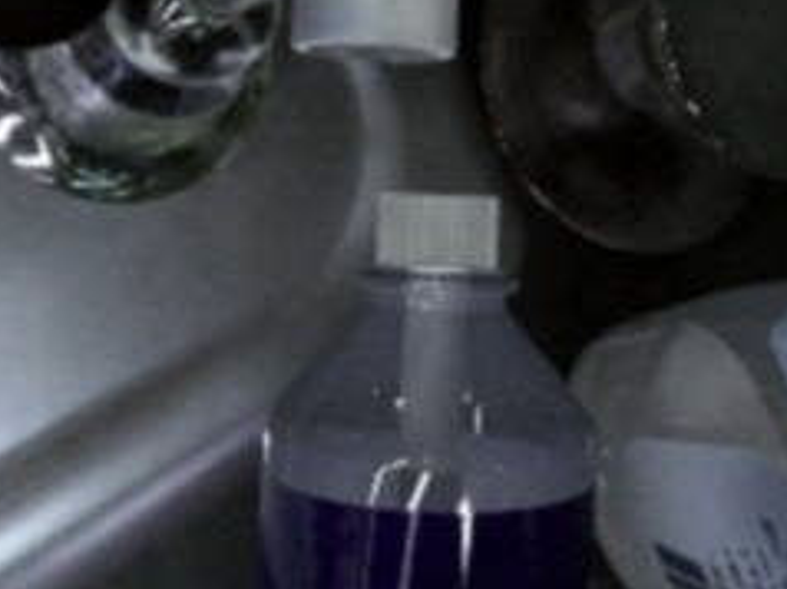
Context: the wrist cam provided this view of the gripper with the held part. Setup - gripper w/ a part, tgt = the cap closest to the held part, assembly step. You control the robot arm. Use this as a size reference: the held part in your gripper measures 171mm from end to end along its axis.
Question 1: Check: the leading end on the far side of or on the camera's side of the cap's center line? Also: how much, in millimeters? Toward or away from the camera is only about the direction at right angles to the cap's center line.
Unclear from this view: somewhere between 7.0 mm to the camera's side and 12.0 mm to the far side. I'd look again from closer, or from another side.
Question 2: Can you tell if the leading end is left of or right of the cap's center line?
Right
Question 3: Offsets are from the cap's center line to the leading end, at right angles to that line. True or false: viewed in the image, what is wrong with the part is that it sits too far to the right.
True
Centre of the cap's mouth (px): (373, 53)
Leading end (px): (440, 194)
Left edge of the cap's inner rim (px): (305, 49)
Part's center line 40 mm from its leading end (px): (429, 475)
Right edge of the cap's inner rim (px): (442, 56)
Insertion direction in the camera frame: [0.04, -0.99, 0.10]
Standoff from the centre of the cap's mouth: 20.3 mm
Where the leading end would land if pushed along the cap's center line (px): (446, 58)
